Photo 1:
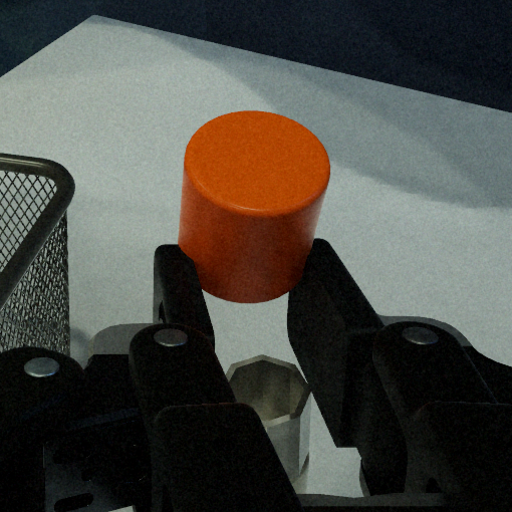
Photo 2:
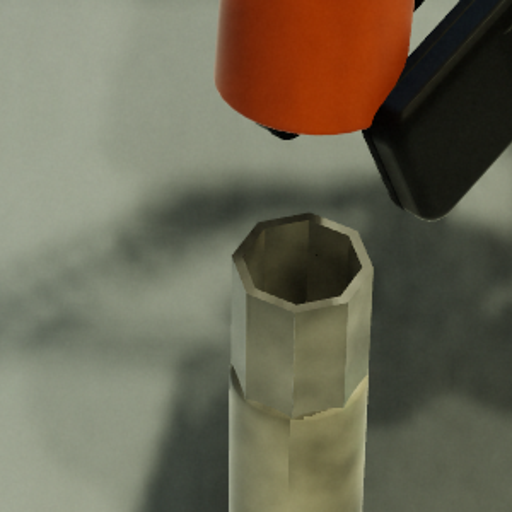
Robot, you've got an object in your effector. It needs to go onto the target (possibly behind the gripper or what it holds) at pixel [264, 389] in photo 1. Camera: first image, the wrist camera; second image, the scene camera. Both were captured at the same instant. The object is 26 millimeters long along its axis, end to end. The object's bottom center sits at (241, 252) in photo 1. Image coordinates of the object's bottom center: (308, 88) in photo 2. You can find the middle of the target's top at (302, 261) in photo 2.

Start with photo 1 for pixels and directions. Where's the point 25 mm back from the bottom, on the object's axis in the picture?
(256, 163)
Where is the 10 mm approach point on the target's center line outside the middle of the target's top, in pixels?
(264, 357)
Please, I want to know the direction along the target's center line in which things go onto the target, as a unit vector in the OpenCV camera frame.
[0.15, 0.79, 0.59]
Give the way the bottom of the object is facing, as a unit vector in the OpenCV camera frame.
[0.05, 0.67, 0.74]
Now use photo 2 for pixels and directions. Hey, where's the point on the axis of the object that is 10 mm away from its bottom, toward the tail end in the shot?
(314, 20)
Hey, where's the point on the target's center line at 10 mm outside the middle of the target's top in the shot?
(303, 209)
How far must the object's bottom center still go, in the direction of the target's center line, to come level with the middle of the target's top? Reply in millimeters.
36.5 mm
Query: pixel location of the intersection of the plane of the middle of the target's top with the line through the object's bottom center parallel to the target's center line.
(302, 286)
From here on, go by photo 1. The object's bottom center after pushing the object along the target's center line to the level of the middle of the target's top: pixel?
(246, 378)
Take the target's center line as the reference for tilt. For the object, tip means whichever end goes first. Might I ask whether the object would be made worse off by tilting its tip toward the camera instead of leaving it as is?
No
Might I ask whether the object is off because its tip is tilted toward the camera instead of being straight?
No
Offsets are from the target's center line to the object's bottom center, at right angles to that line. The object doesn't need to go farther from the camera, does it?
No, it doesn't.
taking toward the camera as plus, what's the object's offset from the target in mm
-2.9 mm
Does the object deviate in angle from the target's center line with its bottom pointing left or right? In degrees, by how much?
Left, 7.1 degrees
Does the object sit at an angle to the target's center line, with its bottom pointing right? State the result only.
No
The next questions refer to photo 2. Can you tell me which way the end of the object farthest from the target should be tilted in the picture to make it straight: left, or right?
Left
